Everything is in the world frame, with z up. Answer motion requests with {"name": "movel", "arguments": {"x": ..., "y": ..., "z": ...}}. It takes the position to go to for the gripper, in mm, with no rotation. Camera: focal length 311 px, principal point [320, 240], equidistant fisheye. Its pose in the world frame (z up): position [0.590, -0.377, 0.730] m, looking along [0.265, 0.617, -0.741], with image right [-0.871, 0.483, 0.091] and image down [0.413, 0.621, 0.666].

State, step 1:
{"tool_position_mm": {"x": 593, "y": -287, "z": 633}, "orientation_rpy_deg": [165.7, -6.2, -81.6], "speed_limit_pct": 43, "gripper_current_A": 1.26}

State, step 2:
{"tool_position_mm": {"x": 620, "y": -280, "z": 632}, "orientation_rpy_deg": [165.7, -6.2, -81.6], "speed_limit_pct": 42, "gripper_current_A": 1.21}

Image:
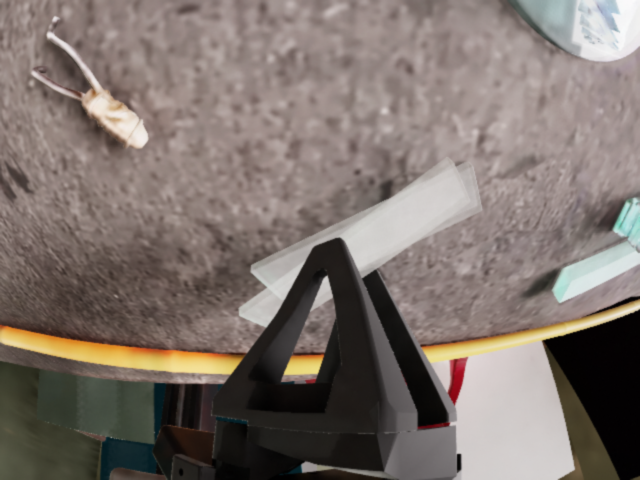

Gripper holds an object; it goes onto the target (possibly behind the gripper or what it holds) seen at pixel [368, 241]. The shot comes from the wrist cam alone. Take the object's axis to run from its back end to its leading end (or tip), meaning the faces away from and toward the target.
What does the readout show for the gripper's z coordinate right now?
632
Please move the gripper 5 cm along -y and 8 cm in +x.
{"name": "movel", "arguments": {"x": 700, "y": -330, "z": 632}}
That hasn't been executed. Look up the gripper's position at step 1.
{"x": 593, "y": -287, "z": 633}
